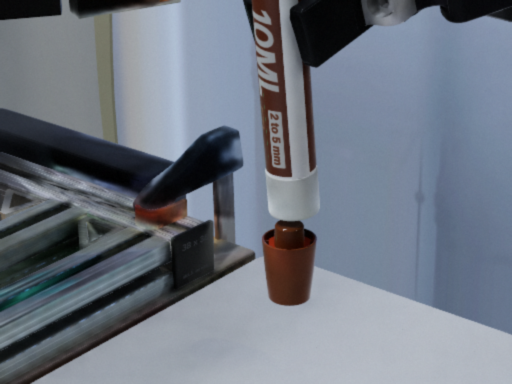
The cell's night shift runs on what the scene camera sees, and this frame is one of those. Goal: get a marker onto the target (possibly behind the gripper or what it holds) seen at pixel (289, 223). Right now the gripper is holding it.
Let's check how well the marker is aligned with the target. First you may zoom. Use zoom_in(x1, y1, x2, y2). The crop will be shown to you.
zoom_in(230, 120, 380, 270)
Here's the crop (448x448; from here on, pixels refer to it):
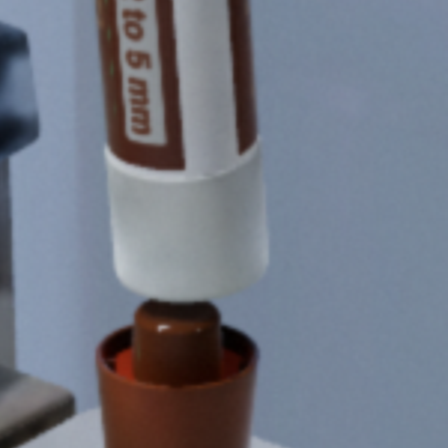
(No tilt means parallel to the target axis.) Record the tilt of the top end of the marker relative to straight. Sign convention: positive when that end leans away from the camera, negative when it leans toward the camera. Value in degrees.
-4°
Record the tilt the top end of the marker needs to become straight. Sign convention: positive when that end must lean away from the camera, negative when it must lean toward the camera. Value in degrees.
4°
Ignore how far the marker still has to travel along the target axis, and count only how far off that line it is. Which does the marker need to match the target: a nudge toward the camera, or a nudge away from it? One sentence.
It needs a nudge toward the camera.
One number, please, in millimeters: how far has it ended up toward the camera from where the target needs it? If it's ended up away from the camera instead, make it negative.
-5.7 mm
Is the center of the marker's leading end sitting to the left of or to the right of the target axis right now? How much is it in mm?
1.8 mm right
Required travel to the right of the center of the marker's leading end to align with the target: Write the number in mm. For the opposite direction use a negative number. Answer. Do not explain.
-1.8
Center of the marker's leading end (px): (192, 266)
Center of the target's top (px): (177, 310)
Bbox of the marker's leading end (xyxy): [115, 230, 269, 303]
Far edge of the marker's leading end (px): (191, 230)
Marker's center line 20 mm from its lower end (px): (180, 111)
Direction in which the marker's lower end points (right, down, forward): [0.08, 0.88, 0.46]
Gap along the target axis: 3.0 mm
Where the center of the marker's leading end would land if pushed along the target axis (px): (192, 289)
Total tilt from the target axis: 6°
